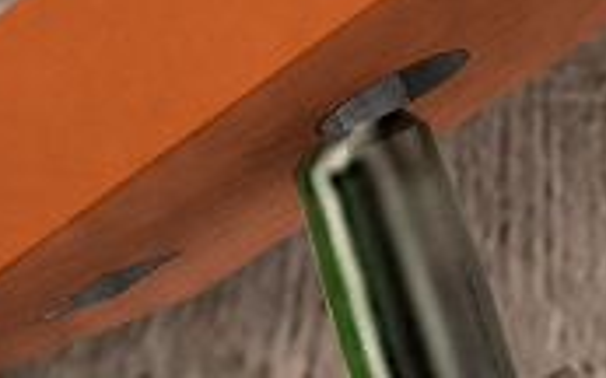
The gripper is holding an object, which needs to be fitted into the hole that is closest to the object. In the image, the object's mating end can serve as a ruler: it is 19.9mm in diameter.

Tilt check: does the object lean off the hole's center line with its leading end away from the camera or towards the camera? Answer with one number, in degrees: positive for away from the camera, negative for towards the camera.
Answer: -11

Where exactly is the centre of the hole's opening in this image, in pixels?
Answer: (394, 93)

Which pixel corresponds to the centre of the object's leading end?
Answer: (354, 126)

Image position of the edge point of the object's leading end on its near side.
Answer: (352, 127)

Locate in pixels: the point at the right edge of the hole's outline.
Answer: (464, 57)

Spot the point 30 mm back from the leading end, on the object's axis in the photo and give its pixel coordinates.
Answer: (428, 350)

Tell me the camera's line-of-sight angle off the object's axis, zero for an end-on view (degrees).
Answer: 90 degrees

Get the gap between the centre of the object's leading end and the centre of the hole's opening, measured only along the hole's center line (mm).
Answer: 3.5 mm

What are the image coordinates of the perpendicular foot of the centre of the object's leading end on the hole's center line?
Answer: (404, 114)

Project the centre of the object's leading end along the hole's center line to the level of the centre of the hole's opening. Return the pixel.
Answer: (345, 103)

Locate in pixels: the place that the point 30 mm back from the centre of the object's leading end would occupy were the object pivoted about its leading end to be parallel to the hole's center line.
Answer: (449, 346)
